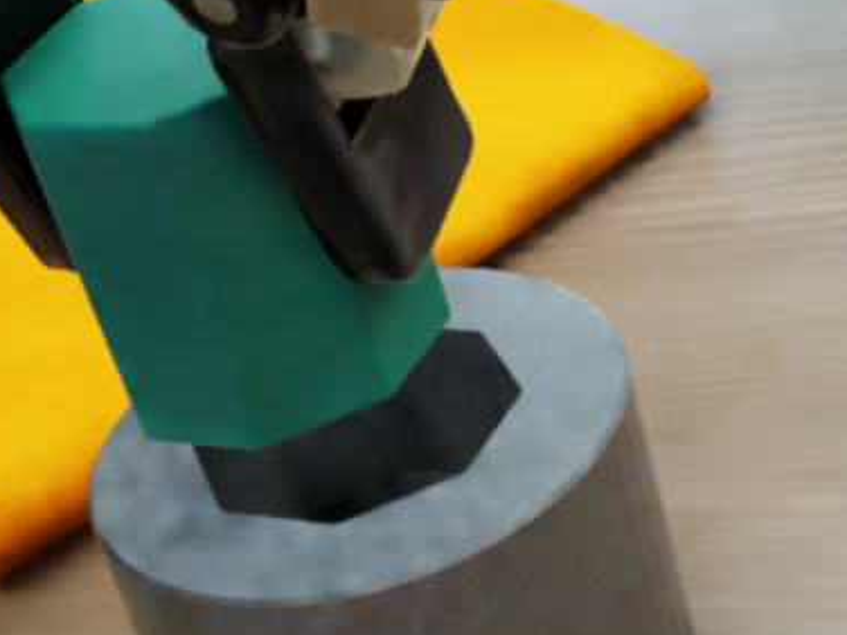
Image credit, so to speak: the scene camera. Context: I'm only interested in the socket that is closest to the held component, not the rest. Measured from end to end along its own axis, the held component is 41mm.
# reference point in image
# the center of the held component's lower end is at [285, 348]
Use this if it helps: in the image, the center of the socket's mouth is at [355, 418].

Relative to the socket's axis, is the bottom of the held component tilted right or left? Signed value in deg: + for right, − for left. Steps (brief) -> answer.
Bottom at [285, 348]
30 mm back along its center line: [204, 122]
If it were straight, that would be at [208, 119]
The difference has a component of 4.8 px left
At about 9.4 px/mm, that's 4.8 / 9.4 = 0.5 mm
Its tail end leans asin(0.5 / 30) = 1° that way, so its bottom points right
Final answer: +1
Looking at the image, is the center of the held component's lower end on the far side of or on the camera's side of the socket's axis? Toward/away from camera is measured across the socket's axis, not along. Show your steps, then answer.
Bottom at [285, 348], socket at [355, 418]
Gap along the axis ≈ 13.7 mm
Pushed straight in, it lands at [317, 444]
Its miss has a component of 12.7 px towards the camera
Scale that way ≈ 4.62 px/mm
Offset = 12.7 / 4.62 = 2.7 mm
Final answer: camera's side
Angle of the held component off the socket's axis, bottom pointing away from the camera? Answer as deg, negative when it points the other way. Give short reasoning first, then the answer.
Bottom at [285, 348]
30 mm back along its center line: [204, 122]
If it were straight, that would be at [208, 119]
The difference has a component of 1.1 px towards the camera
At about 3.91 px/mm, that's 1.1 / 3.91 = 0.3 mm
Its tail end leans asin(0.3 / 30) = 1° that way, so its bottom points away from the camera
Final answer: +1
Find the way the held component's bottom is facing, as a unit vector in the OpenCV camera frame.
[0.23, 0.82, 0.52]
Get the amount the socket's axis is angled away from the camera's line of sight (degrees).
57
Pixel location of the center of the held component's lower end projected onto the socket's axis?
[324, 322]
